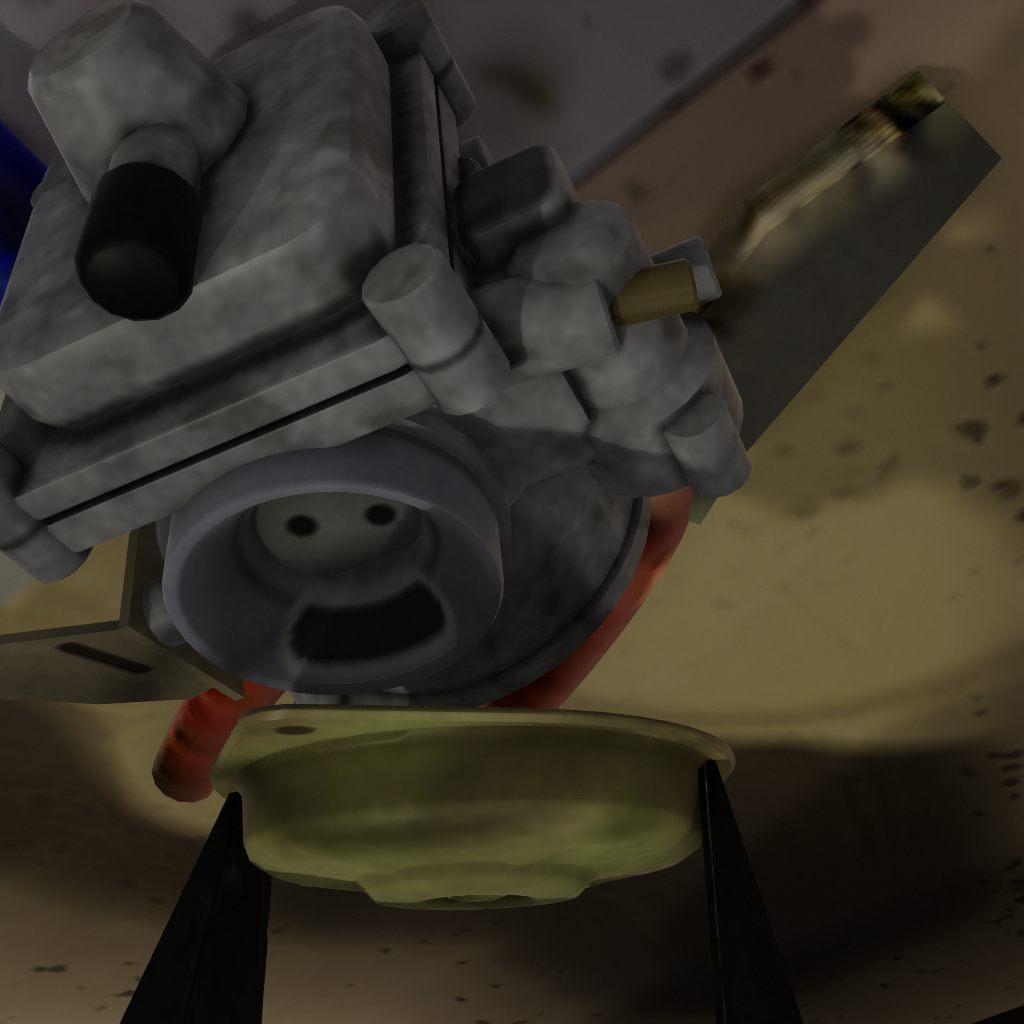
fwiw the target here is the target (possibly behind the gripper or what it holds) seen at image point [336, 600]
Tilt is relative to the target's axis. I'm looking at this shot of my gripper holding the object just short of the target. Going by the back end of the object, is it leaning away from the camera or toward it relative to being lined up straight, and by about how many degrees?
Away from the camera, 19°
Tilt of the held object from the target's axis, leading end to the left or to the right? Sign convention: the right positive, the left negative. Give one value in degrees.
2
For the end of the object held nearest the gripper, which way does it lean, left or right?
left
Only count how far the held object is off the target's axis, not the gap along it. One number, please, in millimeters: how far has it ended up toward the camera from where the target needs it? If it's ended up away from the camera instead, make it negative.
-12.0 mm
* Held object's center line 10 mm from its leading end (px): [477, 876]
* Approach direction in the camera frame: [-0.09, -0.73, 0.68]
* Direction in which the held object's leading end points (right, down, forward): [-0.04, -0.91, 0.41]
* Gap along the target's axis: 13.7 mm
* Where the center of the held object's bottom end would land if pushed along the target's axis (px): [466, 664]
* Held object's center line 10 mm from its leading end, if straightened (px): [481, 866]
